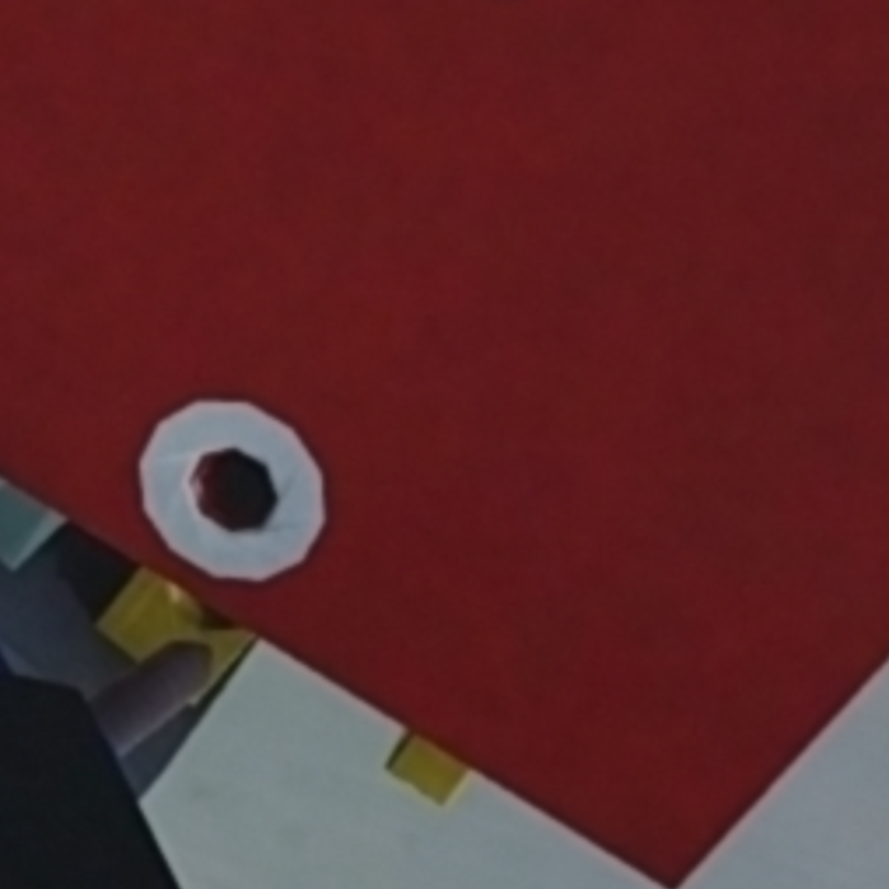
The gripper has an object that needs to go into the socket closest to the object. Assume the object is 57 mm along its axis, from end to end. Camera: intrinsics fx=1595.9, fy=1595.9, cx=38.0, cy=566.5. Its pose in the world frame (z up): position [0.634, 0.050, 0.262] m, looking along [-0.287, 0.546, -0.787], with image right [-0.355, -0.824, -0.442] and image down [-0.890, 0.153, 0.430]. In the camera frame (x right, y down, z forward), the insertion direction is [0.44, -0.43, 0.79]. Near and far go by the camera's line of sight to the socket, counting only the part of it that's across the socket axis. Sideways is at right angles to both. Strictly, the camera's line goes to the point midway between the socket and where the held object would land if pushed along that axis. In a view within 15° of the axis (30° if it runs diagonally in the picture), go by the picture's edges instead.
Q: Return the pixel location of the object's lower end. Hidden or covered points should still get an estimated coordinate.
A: (205, 651)
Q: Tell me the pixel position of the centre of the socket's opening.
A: (230, 492)
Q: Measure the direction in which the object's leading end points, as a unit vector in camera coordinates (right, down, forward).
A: [0.54, -0.30, 0.79]
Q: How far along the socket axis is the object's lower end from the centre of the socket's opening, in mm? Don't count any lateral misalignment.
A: 13 mm
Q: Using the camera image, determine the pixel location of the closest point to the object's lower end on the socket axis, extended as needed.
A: (184, 543)
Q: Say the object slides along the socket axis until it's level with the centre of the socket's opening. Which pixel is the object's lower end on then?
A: (248, 595)
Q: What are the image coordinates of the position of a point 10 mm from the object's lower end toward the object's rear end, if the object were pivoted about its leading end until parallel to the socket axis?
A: (167, 700)
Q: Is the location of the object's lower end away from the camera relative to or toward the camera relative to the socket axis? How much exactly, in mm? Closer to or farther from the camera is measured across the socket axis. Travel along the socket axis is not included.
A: Away, 9 mm
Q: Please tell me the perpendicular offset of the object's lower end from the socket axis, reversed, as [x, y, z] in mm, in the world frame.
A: [11.8, -2.1, 0.0]
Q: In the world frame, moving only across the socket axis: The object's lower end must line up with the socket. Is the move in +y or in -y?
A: -y
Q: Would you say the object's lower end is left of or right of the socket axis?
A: Right
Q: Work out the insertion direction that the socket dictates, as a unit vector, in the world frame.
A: [0.00, 0.00, -1.00]
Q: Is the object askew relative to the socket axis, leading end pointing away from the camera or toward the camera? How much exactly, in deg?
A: Away, 2 deg
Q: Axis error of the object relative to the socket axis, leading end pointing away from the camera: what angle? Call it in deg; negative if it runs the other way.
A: 2
